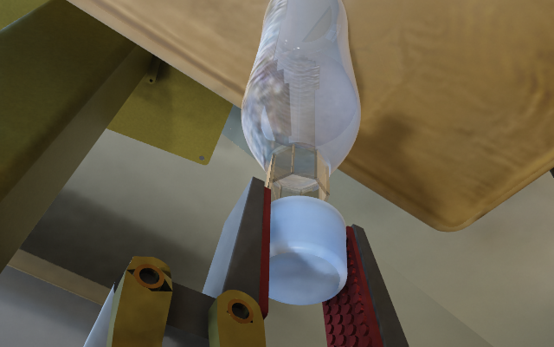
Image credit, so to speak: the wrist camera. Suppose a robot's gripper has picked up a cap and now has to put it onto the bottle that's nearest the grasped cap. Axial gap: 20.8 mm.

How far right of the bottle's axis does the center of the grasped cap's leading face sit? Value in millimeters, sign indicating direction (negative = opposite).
2.1
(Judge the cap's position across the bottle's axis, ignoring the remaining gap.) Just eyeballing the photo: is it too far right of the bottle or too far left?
It's too far right.
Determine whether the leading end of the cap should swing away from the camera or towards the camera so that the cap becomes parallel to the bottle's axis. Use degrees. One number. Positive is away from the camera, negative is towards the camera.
1.0
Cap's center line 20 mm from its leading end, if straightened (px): (298,272)
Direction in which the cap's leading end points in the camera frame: [0.08, -0.63, 0.77]
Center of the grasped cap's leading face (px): (300,227)
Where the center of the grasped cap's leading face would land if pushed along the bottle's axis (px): (302,188)
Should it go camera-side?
No.
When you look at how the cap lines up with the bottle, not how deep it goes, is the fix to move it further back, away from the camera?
Yes
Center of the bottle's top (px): (296,197)
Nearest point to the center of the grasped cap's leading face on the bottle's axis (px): (294,235)
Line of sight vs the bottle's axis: 41.8°
